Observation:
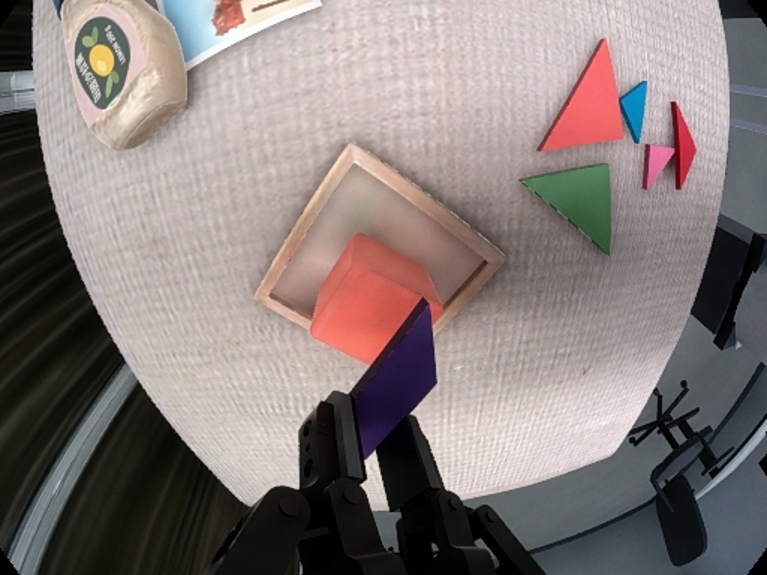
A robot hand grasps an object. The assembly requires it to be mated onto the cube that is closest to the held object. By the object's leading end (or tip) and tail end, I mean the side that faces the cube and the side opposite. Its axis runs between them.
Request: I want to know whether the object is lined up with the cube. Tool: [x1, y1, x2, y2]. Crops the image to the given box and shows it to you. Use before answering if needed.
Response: [190, 195, 570, 575]
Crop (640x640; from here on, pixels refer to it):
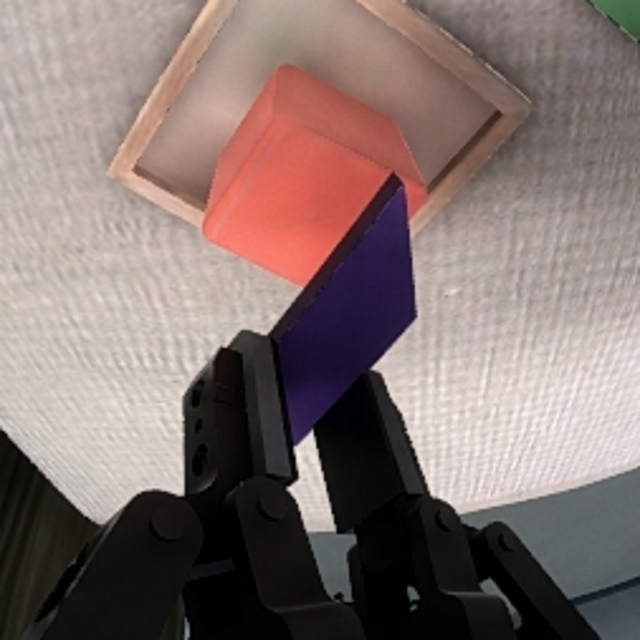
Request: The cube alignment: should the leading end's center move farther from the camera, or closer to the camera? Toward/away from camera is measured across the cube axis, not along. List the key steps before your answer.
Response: Leading end at [334, 325], cube at [312, 220]
Gap along the axis ≈ 47.3 mm
Pushed straight on, it lands at [326, 209]
Its miss has a component of 10.2 px closer to the camera
Scale that way ≈ 2.71 px/mm
Offset = 10.2 / 2.71 = 3.8 mm
Final answer: farther
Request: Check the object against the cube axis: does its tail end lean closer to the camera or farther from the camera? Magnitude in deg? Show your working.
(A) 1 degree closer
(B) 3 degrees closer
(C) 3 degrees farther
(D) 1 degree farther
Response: Leading end at [334, 325]
10 mm back along its center line: [345, 355]
If it were straight, that would be at [336, 358]
The difference has a component of 1.8 px closer to the camera
At about 2.91 px/mm, that's 1.8 / 2.91 = 0.6 mm
Its tail end leans asin(0.6 / 10) = 3° that way, so its leading end points farther from the camera
Final answer: B
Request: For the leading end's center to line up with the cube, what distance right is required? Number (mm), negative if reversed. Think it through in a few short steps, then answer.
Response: Leading end at [334, 325], cube at [312, 220]
Gap along the axis ≈ 47.3 mm
Pushed straight on, it lands at [326, 209]
Its miss has a component of 14.3 px right
Scale that way ≈ 3.33 px/mm
Offset = 14.3 / 3.33 = 4.3 mm
Final answer: -4.3
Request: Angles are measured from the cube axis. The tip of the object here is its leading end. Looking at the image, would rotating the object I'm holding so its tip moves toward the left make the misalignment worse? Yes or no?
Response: Yes
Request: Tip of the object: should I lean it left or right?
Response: Right.
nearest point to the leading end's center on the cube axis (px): [316, 336]
